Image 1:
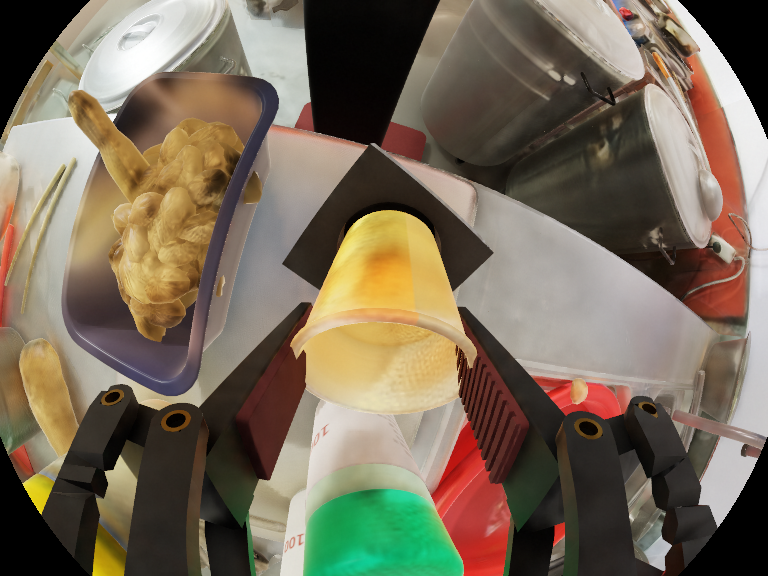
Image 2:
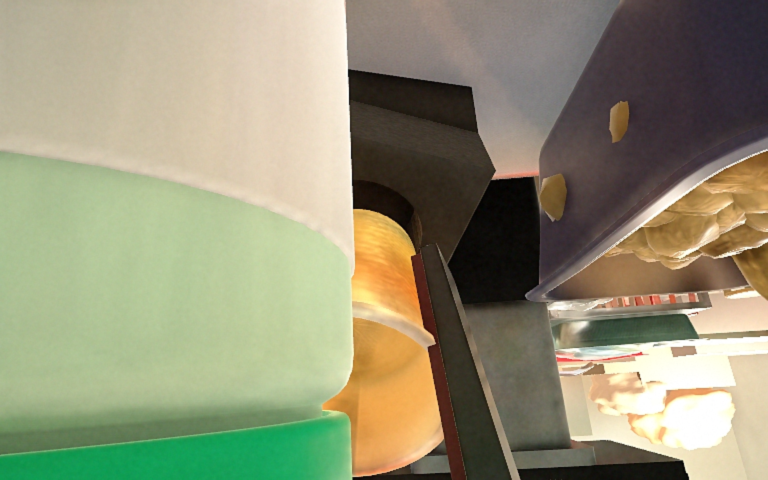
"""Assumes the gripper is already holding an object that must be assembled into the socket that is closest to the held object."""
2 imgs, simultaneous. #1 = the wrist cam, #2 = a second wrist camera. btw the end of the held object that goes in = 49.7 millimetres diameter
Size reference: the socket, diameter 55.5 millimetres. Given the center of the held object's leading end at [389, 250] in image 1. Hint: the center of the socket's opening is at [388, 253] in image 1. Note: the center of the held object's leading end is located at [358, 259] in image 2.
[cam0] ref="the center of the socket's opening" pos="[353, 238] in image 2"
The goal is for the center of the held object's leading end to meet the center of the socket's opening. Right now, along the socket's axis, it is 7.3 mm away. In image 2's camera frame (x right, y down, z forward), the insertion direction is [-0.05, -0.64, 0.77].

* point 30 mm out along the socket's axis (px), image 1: [388, 281]
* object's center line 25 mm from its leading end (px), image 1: [387, 283]
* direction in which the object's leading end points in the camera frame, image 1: [0.05, -0.67, 0.74]
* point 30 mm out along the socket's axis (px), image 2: [353, 293]
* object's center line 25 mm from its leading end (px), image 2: [353, 296]
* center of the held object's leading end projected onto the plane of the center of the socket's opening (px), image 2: [358, 247]
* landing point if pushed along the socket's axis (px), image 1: [389, 244]
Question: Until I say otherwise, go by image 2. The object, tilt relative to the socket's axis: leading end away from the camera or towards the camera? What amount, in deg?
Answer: 11.5 deg away
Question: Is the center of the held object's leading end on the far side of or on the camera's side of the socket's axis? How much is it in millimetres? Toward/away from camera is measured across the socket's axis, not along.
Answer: 4.8 mm to the far side
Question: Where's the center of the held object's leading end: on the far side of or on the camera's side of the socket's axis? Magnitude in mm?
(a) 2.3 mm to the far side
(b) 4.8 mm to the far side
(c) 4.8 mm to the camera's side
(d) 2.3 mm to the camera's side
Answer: b
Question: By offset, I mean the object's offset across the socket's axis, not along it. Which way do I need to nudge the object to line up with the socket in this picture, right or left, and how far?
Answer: Left, 1.8 mm
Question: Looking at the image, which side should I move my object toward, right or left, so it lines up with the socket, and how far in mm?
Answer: Left, 1.8 mm
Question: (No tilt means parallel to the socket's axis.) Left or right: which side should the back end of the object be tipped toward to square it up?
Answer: Right
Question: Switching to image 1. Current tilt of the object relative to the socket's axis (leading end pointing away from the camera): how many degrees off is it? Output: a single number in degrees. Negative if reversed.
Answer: -12.2
